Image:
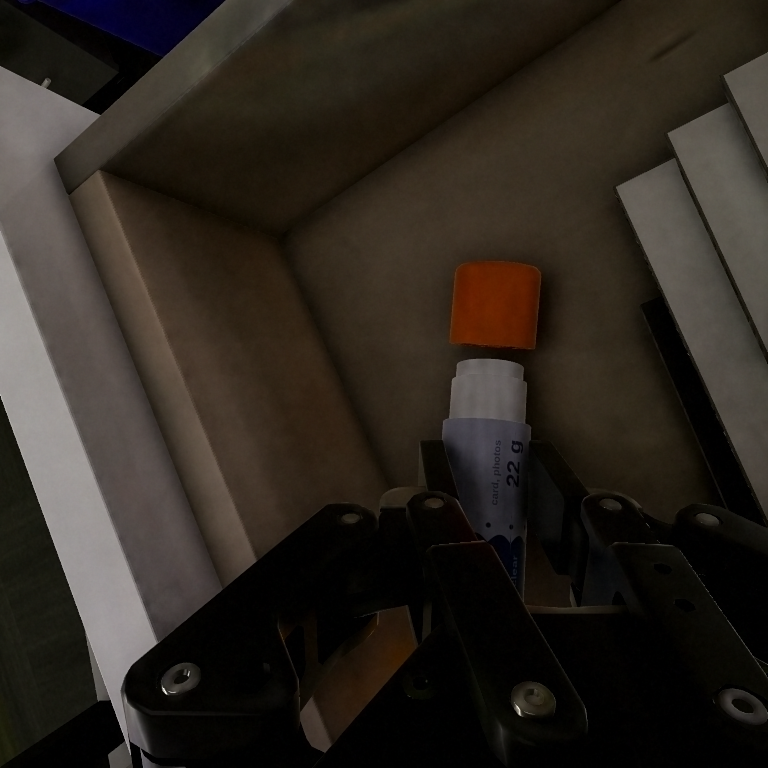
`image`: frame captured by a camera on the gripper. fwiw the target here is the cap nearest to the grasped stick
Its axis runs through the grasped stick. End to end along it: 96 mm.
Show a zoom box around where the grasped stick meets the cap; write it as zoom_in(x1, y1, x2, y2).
zoom_in(360, 320, 670, 630)
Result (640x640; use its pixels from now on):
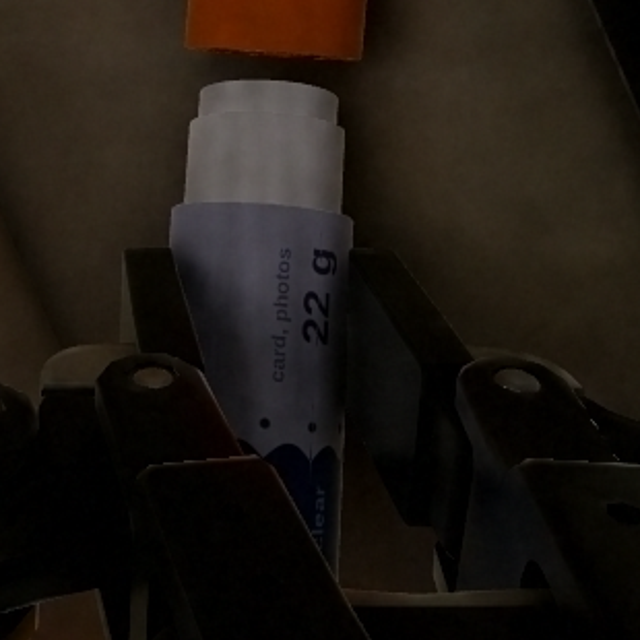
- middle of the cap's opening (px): x=271, y=54
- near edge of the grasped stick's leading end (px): x=269, y=80
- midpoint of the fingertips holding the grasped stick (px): x=252, y=307
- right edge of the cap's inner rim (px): x=351, y=59
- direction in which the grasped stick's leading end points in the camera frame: [0.09, -0.98, 0.19]
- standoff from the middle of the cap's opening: 6.6 mm
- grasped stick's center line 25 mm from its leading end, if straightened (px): x=254, y=259
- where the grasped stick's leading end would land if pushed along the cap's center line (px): x=271, y=53
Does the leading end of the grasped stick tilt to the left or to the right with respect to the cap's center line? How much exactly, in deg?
left, 1 degree
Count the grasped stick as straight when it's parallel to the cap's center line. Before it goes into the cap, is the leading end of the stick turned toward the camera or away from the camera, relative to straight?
away
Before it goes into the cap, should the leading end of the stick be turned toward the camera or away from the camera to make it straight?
toward
